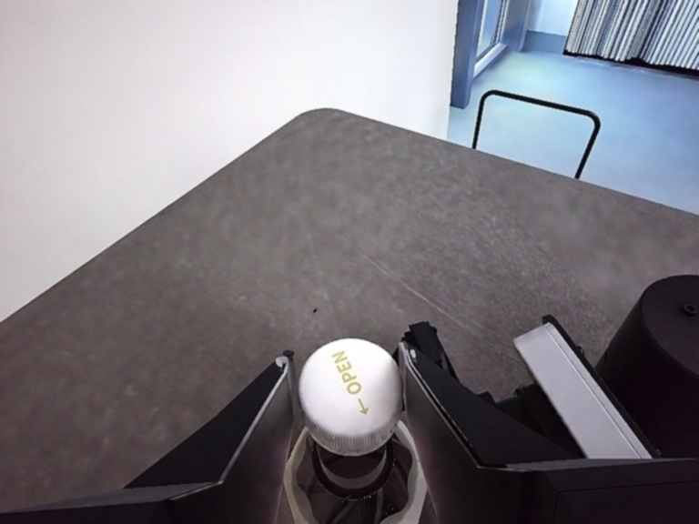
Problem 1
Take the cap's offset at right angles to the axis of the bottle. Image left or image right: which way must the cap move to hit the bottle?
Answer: Image left
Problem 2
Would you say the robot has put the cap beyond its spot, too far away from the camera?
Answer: Yes
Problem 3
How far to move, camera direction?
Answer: 1.9 mm toward the camera.
